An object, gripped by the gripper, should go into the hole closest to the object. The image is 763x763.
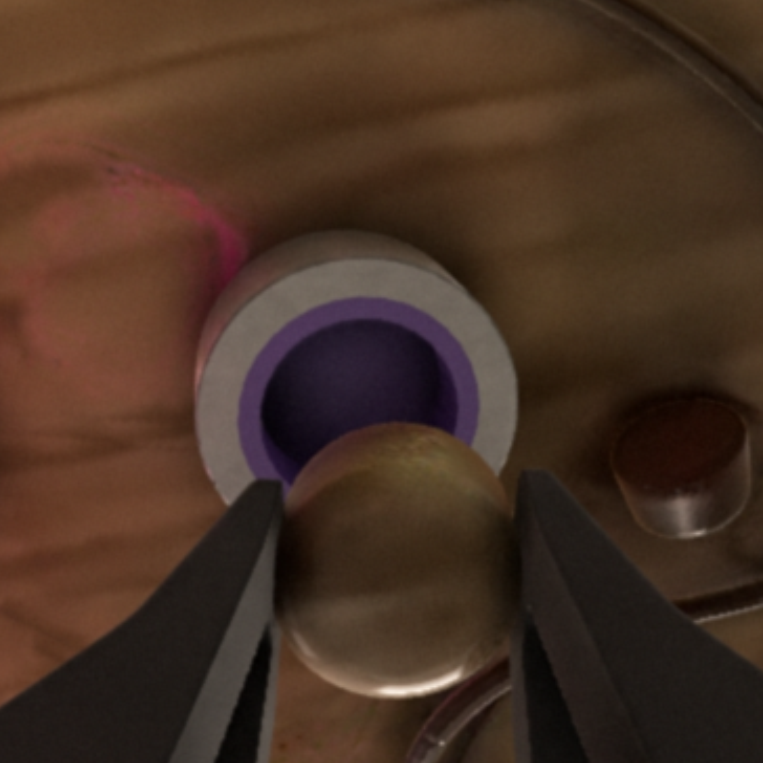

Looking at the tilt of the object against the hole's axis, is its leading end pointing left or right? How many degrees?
Right, 6°
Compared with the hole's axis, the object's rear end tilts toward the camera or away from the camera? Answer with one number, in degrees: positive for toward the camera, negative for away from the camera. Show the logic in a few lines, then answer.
Leading end at (395, 530)
20 mm back along its center line: (396, 590)
If it were straight, that would be at (429, 614)
The difference has a component of 31.9 px toward the camera
At about 8.65 px/mm, that's 31.9 / 8.65 = 3.7 mm
Its rear end leans asin(3.7 / 20) = 11° that way, so its leading end points away from the camera
So: 11
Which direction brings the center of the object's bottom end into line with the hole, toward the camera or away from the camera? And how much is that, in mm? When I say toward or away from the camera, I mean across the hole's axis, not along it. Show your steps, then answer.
Leading end at (395, 530), hole at (359, 415)
Gap along the axis ≈ 48.0 mm
Pushed straight in, it lands at (344, 401)
Its miss has a component of 19.4 px toward the camera
Scale that way ≈ 6.01 px/mm
Offset = 19.4 / 6.01 = 3.2 mm
So: Away, 3.2 mm
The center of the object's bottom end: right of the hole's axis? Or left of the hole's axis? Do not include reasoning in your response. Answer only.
Left
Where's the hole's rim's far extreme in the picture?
(394, 500)
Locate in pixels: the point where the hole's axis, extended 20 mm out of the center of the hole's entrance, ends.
(379, 462)
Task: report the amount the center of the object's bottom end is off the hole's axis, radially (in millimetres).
3.5 mm
